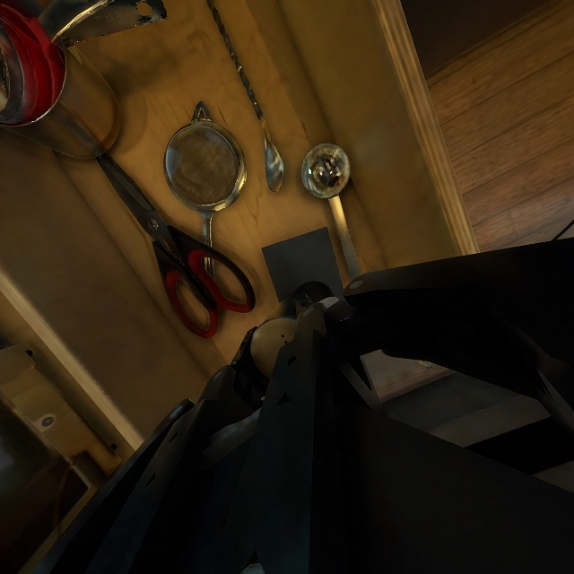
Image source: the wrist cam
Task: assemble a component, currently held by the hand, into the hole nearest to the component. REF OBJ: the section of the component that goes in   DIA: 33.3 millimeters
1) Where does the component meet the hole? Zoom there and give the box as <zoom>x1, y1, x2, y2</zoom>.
<zoom>220, 240, 360, 380</zoom>
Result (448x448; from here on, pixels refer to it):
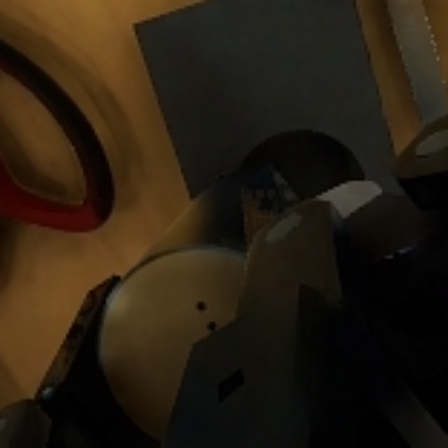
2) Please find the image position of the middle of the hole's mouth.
[299, 196]
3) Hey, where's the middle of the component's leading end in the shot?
[246, 228]
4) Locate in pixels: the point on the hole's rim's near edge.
[283, 131]
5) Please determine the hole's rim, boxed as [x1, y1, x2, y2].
[231, 130, 367, 260]
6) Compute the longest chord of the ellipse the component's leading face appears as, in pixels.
118
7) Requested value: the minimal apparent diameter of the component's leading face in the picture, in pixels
114
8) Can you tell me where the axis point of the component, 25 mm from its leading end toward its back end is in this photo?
[239, 251]
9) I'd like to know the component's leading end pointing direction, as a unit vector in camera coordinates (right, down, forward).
[0.12, -0.09, 0.99]
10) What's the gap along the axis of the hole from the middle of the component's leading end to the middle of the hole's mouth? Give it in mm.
Hard to tell from this far: probably 0 to 14 mm. A closer look would settle it.
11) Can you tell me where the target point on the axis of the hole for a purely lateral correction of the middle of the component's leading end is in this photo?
[301, 200]
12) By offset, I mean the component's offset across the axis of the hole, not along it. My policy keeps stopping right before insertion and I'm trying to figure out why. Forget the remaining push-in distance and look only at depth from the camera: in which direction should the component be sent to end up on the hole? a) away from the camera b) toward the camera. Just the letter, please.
b
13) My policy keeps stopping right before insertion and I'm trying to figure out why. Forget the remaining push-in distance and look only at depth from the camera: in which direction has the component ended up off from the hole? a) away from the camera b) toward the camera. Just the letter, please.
a
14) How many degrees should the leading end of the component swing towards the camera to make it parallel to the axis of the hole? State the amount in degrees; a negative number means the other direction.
7
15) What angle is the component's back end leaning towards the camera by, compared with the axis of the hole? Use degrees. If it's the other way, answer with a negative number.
7
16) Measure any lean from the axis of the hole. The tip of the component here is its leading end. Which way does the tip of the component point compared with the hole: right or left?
Right
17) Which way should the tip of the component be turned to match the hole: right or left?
Left
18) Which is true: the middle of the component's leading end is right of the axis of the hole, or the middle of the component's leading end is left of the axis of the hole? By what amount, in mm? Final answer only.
17 mm left
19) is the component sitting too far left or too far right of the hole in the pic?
too far left
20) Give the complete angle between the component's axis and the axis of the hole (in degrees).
8
